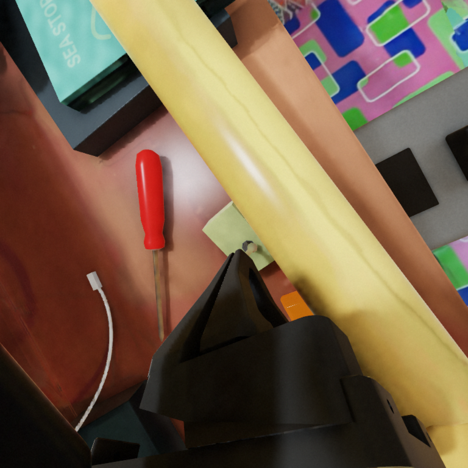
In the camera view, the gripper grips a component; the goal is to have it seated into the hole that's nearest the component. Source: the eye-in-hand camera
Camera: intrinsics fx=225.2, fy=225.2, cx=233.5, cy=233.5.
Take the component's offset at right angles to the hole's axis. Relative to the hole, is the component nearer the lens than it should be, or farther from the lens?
Nearer
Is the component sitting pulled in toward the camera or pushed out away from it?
Pulled in toward the camera, 1.7 mm.
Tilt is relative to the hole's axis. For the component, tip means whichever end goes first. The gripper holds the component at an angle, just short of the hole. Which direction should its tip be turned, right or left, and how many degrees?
Left, 11 degrees
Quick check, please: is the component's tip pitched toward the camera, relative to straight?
No
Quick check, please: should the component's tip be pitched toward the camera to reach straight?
Yes
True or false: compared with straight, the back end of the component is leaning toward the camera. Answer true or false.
true
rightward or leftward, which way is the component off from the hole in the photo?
rightward
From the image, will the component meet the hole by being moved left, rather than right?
Yes
